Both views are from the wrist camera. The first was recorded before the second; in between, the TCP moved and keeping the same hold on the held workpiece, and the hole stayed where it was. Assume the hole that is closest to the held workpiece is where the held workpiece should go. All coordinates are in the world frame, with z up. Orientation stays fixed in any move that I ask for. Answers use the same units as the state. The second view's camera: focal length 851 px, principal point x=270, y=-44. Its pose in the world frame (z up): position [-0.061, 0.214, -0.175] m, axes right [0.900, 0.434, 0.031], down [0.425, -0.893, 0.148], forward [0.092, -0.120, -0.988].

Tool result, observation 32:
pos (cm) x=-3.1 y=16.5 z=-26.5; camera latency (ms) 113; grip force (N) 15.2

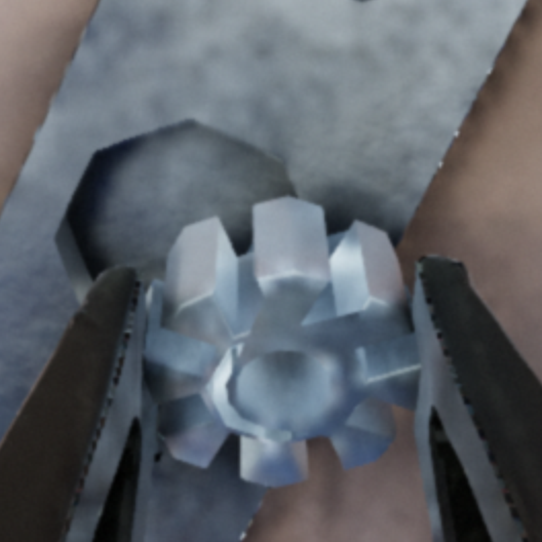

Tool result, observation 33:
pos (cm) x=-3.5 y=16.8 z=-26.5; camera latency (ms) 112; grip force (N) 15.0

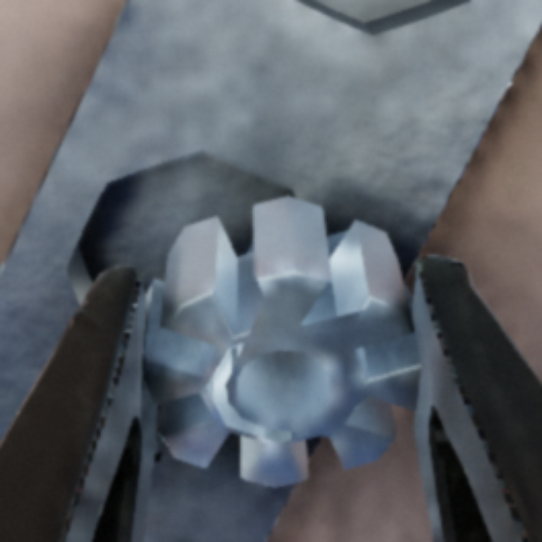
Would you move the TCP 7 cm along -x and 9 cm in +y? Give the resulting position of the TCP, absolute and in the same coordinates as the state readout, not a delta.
x=-10.5 y=25.8 z=-26.5

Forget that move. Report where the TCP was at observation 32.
x=-3.1 y=16.5 z=-26.5
